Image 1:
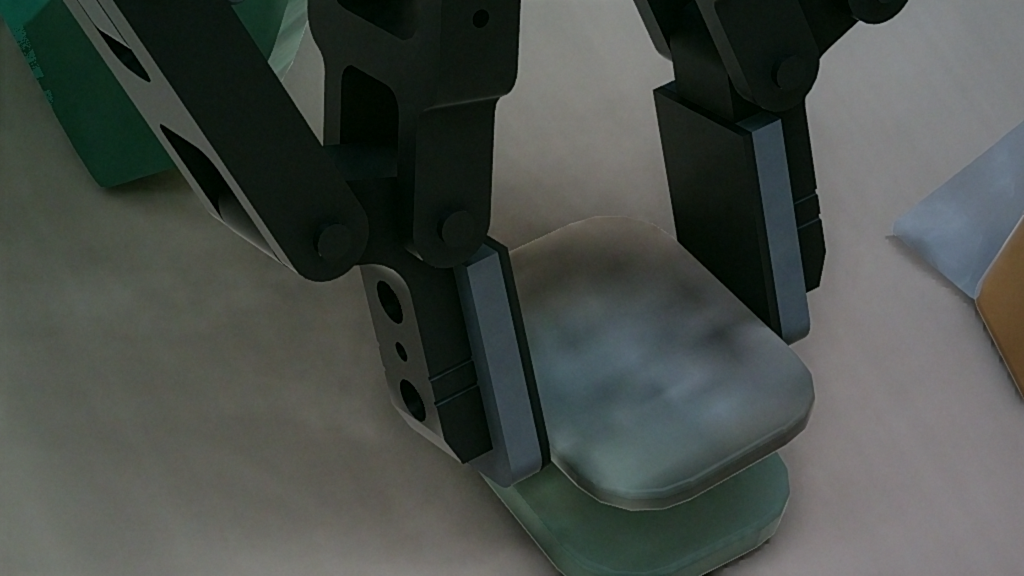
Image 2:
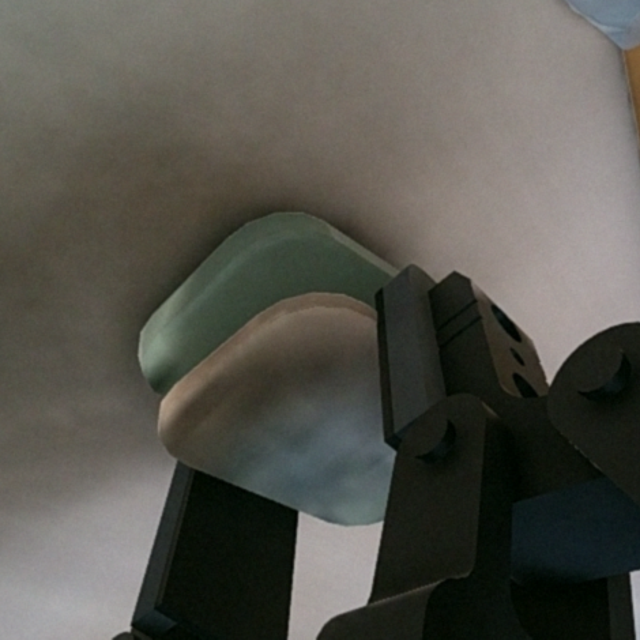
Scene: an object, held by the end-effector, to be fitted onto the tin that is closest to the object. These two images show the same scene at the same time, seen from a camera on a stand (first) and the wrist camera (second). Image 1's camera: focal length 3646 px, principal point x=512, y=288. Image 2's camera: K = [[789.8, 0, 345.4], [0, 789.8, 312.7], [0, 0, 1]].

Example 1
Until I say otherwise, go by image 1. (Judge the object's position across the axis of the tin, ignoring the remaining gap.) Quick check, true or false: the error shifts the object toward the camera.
True

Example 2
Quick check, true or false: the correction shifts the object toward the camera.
False

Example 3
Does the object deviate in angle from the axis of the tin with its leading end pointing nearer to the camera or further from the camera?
Nearer

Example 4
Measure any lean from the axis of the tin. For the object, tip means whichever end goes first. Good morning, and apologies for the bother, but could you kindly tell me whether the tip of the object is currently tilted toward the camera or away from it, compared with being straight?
Toward

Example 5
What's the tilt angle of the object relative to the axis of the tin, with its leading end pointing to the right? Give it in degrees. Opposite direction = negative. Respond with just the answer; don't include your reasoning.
10

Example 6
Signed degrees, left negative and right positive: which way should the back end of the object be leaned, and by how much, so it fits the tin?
+10°
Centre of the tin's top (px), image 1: x=610, y=421
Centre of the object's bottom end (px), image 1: x=625, y=366
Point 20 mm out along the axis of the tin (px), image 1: x=634, y=330
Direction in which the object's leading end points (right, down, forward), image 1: [0.01, 0.72, 0.69]
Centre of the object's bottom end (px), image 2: x=340, y=416
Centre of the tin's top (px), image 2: x=313, y=356
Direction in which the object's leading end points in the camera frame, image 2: [-0.19, -0.67, 0.72]
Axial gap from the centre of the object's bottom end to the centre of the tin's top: 13 mm
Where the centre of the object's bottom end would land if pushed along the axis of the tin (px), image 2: x=313, y=359
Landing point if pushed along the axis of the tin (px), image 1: x=610, y=424
